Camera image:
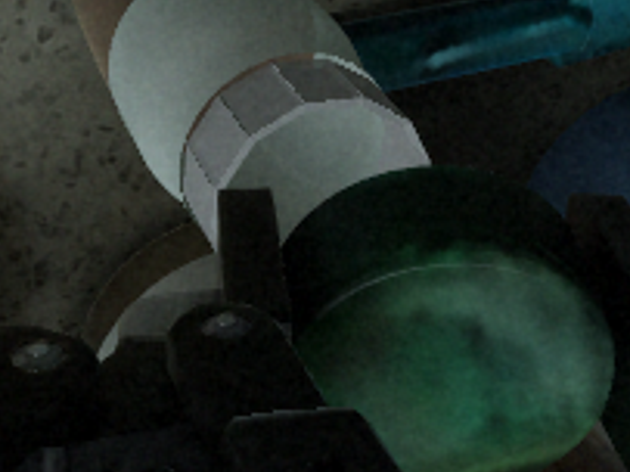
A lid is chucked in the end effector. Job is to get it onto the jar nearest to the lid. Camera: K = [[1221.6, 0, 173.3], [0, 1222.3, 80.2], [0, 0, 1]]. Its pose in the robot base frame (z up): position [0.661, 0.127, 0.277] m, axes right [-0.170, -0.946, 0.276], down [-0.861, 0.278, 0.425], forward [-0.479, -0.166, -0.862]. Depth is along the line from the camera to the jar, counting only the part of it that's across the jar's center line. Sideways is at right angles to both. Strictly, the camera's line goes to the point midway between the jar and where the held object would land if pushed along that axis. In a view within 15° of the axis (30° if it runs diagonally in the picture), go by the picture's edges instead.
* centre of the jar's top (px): [322, 204]
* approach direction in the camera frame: [-0.28, -0.42, 0.86]

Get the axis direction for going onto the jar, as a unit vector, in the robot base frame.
[0.00, 0.00, -1.00]
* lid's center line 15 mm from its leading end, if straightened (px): [479, 363]

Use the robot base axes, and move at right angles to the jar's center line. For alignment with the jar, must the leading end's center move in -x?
yes
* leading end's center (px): [423, 292]

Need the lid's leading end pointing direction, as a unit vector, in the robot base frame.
[0.04, -0.31, -0.95]

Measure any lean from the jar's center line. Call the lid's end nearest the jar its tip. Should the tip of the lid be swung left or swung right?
It should be swung left.

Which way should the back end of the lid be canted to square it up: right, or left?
It should be canted right.

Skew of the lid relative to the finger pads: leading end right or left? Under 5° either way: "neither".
neither

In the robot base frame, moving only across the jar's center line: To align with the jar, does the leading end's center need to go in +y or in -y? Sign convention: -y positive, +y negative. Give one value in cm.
-0.3
